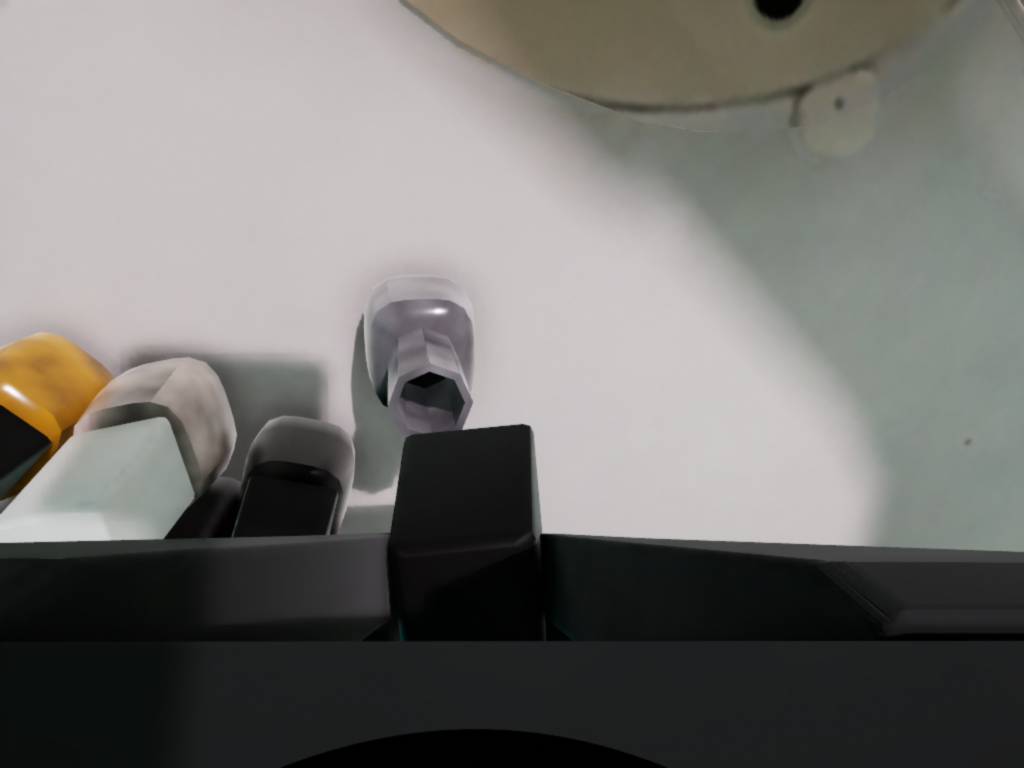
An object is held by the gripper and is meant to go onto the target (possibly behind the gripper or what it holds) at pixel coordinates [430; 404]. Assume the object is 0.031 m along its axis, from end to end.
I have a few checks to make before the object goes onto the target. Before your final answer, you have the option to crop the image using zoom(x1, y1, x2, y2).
zoom(270, 230, 690, 650)
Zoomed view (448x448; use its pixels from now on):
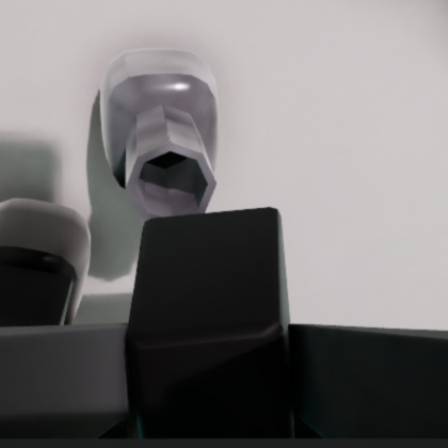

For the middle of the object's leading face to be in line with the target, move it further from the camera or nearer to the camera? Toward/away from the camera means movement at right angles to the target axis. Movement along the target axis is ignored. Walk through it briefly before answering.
Leading end at [218, 276], target at [171, 186]
Gap along the axis ≈ 21.8 mm
Pushed straight on, it lands at [203, 220]
Its miss has a component of 40.4 px further from the camera
Scale that way ≈ 5.52 px/mm
Offset = 40.4 / 5.52 = 7.3 mm
Answer: Nearer

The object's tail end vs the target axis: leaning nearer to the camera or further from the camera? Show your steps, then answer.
If it were straight, the object would be seen about 27° from end-on
It's seen about 25° from end-on
Its tail end leans 27 - 25 = 2° nearer to the camera, so its leading end points further from the camera
Answer: Nearer

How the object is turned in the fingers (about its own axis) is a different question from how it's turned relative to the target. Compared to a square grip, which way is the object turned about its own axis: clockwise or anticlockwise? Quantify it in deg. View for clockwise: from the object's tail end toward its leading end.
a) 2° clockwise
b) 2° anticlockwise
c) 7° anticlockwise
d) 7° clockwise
c
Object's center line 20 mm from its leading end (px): [214, 348]
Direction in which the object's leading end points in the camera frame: [-0.03, -0.28, 0.96]
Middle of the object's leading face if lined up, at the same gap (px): [179, 236]
